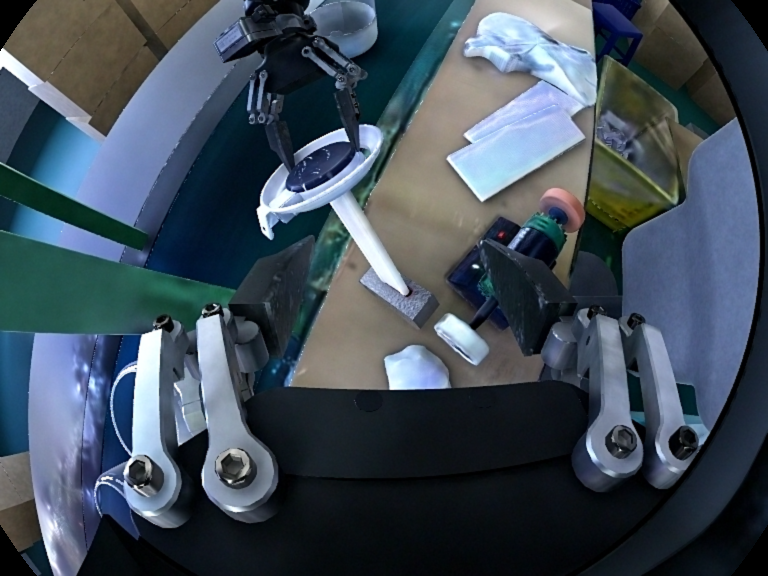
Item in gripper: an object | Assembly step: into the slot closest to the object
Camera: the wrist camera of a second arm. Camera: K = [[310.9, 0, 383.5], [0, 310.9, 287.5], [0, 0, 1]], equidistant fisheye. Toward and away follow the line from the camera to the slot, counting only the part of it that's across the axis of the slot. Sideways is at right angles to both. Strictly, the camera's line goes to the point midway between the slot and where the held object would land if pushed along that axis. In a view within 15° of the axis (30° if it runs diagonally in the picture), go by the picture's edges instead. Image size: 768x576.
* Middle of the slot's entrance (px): x=396, y=284
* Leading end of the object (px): x=394, y=285
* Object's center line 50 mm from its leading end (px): x=380, y=261
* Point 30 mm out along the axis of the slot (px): x=387, y=273
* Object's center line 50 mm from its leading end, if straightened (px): x=379, y=265
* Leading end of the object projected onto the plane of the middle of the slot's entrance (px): x=395, y=286
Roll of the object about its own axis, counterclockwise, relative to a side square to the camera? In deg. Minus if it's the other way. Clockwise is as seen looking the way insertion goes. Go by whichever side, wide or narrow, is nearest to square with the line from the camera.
+19
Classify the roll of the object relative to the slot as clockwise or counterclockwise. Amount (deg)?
0 deg
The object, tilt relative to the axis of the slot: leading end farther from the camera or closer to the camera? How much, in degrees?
Closer, 5 deg
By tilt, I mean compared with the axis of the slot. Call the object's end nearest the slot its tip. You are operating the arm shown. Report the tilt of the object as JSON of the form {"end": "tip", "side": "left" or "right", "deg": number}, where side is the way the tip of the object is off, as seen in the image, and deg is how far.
{"end": "tip", "side": "left", "deg": 5}
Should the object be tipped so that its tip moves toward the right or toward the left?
Its tip should move toward the right.
